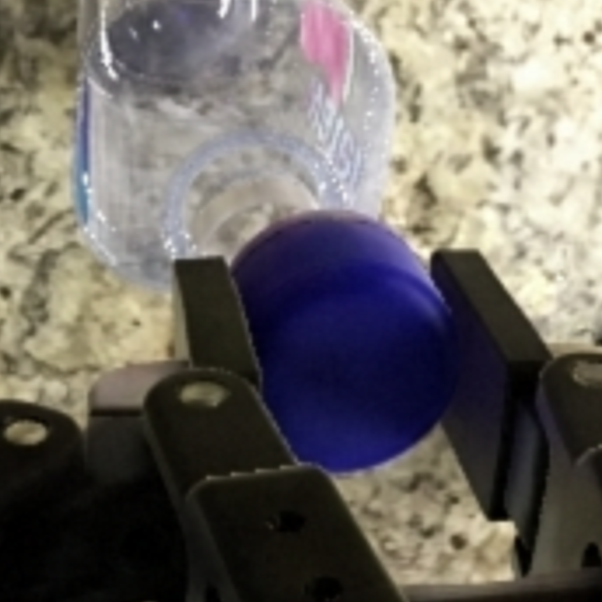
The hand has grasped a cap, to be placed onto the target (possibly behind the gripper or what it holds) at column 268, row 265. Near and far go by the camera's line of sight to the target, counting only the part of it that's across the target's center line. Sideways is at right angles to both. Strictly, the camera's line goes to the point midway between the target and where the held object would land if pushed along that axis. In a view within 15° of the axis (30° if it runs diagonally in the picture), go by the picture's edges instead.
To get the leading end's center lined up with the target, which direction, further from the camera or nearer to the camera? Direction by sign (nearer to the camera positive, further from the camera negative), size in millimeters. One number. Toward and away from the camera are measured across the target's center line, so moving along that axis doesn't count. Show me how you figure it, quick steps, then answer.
Leading end at [322, 311], target at [268, 265]
Gap along the axis ≈ 23.5 mm
Pushed straight on, it lands at [296, 241]
Its miss has a component of 14.2 px nearer to the camera
Scale that way ≈ 5.62 px/mm
Offset = 14.2 / 5.62 = 2.5 mm
Final answer: -2.5

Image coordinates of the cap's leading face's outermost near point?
[290, 214]

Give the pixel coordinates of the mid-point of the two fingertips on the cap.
[323, 317]

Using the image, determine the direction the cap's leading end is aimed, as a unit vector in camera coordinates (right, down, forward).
[0.00, -0.35, 0.94]

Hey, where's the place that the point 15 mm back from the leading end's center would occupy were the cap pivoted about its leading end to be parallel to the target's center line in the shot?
[342, 365]
